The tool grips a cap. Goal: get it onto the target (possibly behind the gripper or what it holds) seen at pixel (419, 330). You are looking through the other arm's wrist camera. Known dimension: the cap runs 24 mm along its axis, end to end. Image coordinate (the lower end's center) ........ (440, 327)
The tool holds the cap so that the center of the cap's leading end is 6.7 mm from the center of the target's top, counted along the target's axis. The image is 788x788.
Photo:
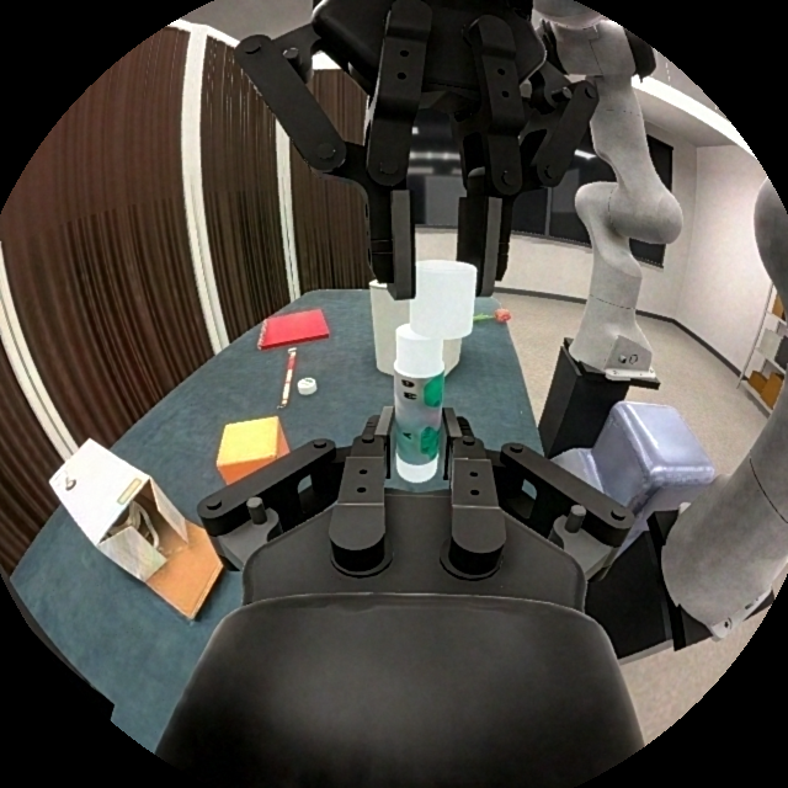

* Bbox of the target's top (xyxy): [395, 322, 443, 339]
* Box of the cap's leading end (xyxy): [409, 316, 471, 339]
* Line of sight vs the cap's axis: 69°
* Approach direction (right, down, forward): [0.02, 0.83, 0.56]
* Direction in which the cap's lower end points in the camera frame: [0.02, 0.83, 0.56]
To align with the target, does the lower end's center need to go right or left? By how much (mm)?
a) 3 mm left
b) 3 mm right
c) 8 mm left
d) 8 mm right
c
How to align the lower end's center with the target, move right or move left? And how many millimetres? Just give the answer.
8 mm left
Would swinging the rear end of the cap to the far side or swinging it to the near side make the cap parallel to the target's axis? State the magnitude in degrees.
0°
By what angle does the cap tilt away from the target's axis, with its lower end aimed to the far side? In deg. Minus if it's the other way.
0
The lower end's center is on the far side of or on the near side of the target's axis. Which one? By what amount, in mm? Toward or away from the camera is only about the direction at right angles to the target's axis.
13 mm to the near side
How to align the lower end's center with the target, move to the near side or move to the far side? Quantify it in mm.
13 mm to the far side
